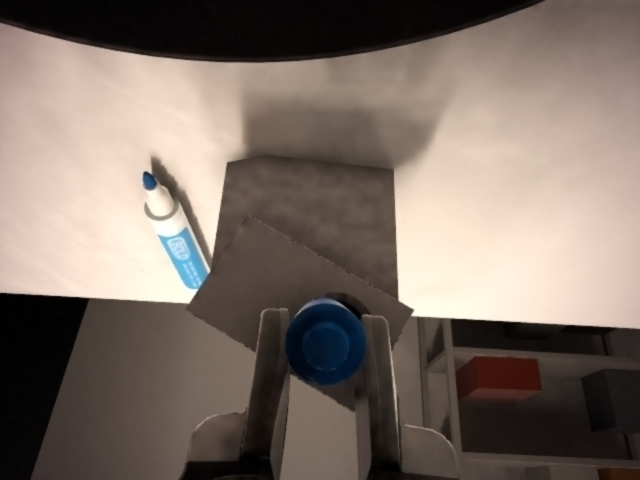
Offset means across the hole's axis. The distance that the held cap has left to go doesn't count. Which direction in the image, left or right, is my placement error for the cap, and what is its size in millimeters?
Left, 4 mm

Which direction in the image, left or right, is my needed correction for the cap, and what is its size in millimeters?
Right, 4 mm

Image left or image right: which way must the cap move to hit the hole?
Image right

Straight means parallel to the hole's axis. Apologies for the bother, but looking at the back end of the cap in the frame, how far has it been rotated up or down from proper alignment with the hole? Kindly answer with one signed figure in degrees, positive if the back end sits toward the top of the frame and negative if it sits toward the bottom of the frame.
-14.2°
